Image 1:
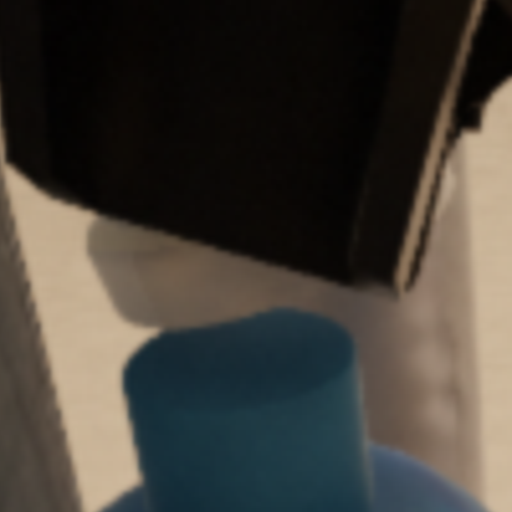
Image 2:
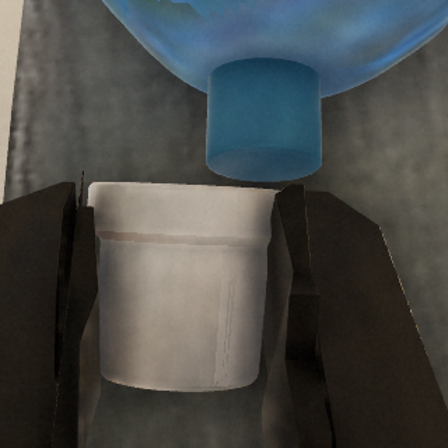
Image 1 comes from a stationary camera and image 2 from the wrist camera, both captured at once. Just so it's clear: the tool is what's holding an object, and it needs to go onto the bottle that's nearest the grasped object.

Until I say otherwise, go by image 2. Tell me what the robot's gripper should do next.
Tilt the object's back end 15° toward the viewer, pivoting on its leading end. Move the object 10 mm to the right and 2 mm away from the viewer. Then slide it straight on.
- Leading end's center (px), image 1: (288, 244)
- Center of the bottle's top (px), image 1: (239, 353)
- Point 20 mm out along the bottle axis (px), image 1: (192, 55)
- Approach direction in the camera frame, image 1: [0.03, 0.89, 0.46]
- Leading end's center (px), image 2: (188, 186)
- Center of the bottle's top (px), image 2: (263, 165)
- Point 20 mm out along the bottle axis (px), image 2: (262, 321)
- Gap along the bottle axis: 4 mm
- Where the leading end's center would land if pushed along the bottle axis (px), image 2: (189, 159)
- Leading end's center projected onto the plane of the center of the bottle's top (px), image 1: (294, 291)
